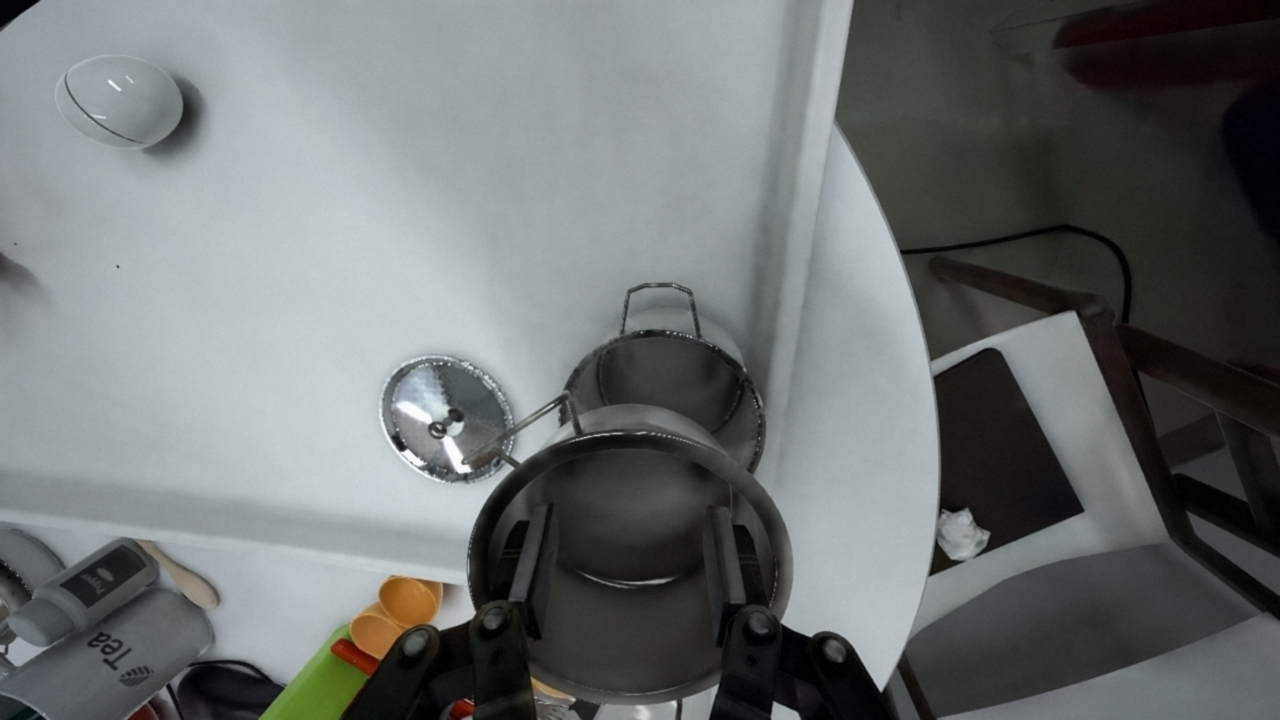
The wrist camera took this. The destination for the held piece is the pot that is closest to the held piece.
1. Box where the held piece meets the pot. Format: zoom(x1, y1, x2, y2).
zoom(430, 220, 920, 710)
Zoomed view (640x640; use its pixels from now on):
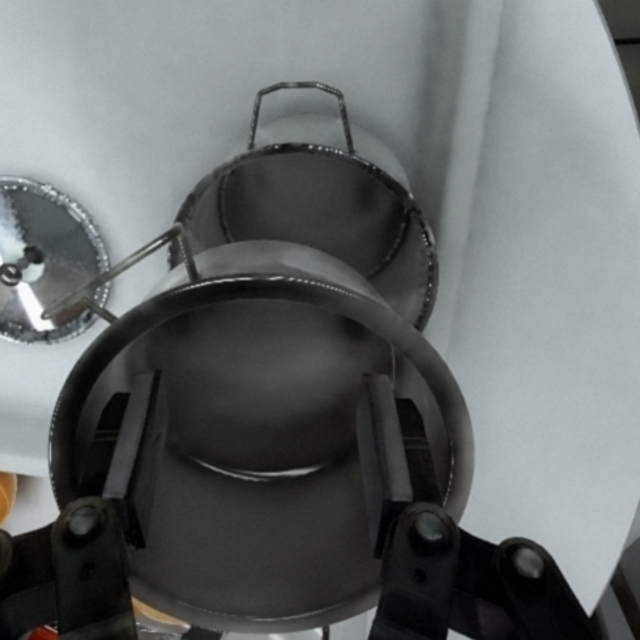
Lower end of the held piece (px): (264, 365)
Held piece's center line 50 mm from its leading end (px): (260, 489)
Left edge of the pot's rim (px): (176, 247)
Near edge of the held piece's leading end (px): (290, 242)
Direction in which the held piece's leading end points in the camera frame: [0.00, -0.26, 0.96]
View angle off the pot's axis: 28 deg
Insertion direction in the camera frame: [0.13, -0.32, 0.94]
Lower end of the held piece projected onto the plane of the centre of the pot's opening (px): (278, 309)
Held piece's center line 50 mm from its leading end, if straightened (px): (232, 497)
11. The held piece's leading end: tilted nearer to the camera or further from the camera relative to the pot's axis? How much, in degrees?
Further, 5 deg
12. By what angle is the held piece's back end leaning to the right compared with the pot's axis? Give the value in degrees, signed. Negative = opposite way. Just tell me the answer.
7
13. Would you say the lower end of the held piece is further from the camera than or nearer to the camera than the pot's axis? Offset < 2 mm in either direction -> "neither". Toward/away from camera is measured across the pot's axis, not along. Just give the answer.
Further
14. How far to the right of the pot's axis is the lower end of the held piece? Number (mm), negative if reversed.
-4.9
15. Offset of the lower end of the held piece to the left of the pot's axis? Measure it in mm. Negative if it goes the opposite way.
4.9
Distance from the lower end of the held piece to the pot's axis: 15.8 mm
